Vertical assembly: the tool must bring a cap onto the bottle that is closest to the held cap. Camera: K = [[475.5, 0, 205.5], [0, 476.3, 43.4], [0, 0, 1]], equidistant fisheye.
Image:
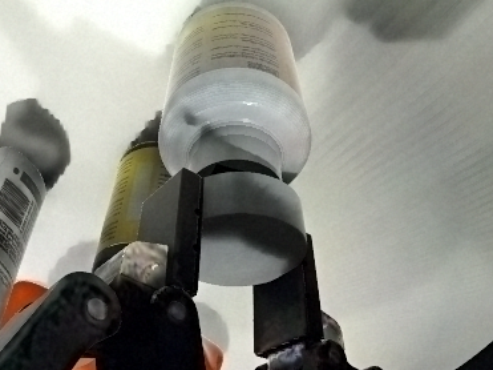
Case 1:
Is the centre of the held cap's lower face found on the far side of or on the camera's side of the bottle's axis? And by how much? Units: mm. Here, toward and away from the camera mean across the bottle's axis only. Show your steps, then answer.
Leading end at (237, 215), bottle at (235, 193)
Gap along the axis ≈ 12.1 mm
Pushed straight on, it lands at (236, 186)
Its miss has a component of 7.3 px towards the camera
Scale that way ≈ 2.13 px/mm
Offset = 7.3 / 2.13 = 3.4 mm
Answer: 3.4 mm to the camera's side
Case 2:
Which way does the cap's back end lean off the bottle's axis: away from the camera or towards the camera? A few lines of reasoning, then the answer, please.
If it were straight, the cap would be seen about 49° from end-on
It's seen about 53° from end-on
Its back end leans 53 - 49 = 4° away from the camera, so its leading end points towards the camera
Answer: Away
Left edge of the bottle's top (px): (187, 194)
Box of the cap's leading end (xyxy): [171, 171, 302, 249]
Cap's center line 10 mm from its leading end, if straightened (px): (237, 240)
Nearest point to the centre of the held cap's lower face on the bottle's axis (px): (235, 222)
